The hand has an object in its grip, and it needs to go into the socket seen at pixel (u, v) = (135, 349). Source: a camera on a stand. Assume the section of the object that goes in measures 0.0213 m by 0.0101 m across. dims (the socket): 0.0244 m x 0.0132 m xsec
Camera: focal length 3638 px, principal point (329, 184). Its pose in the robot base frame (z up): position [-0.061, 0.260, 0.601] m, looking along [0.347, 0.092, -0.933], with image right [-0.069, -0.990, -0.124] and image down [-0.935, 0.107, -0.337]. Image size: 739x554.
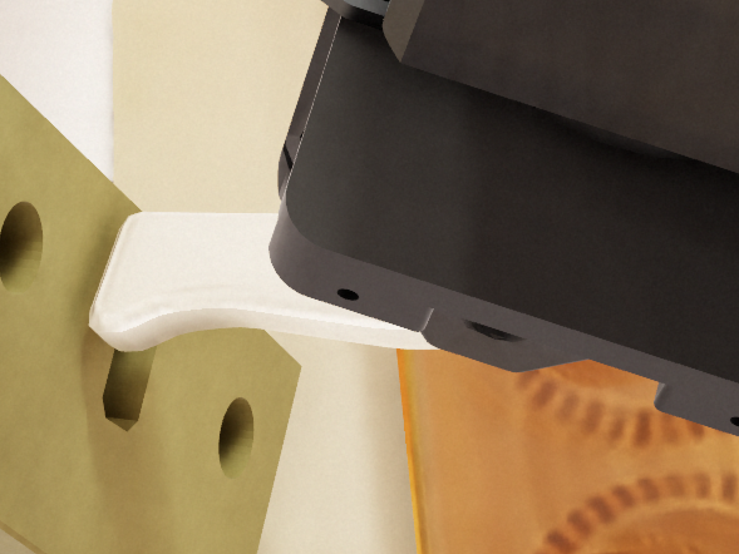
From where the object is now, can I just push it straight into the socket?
Not yet. Tilt the object's tail end 3 degrees down in the image and 6 degrees away from the camera, pivoting on its leading end. Twist it 10 degrees counterclockwise, as seen from its tail end. Shift the object 1.0 cm down in the image and 1.3 cm away from the camera. Then push it straight in.
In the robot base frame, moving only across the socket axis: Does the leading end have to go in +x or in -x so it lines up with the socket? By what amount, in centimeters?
-x, 0.6 cm
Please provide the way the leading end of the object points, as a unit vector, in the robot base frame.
[0.25, 0.90, -0.35]
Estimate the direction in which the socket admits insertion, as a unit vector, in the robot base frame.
[0.28, 0.93, -0.23]
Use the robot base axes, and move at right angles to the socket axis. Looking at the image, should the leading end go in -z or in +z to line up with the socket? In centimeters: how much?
-z, 1.5 cm
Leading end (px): (114, 279)
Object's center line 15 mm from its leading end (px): (201, 283)
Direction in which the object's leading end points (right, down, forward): [-0.87, -0.02, 0.49]
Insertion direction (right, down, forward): [-0.91, -0.08, 0.40]
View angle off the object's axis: 57 degrees
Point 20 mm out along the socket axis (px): (257, 363)
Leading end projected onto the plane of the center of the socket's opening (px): (103, 278)
